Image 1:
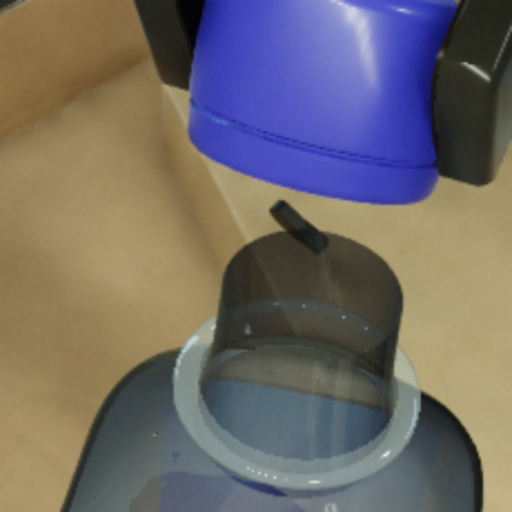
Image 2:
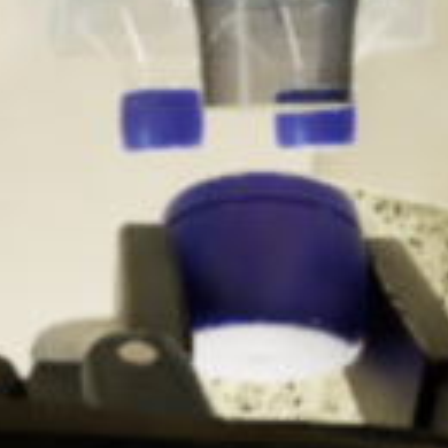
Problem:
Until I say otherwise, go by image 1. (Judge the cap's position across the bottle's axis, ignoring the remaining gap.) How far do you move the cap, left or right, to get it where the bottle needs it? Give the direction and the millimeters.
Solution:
2 mm right

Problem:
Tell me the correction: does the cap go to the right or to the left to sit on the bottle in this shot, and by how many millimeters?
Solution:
To the right, 2 millimeters

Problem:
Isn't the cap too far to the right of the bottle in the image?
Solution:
No

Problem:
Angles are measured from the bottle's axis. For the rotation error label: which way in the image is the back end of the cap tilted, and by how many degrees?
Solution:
Right, 3.2°

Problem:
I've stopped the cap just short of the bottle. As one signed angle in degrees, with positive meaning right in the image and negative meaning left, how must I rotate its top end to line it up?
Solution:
-3.2°

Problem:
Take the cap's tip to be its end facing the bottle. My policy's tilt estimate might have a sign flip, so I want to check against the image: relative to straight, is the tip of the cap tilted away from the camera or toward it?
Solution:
The tip is tilted toward the camera.

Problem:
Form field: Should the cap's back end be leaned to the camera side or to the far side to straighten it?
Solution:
The back end should be leaned 27.8° to the camera side.

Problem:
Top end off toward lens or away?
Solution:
away

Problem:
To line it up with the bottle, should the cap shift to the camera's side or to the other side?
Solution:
the camera's side

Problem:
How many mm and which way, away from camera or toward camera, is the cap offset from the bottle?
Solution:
4 mm away from the camera.
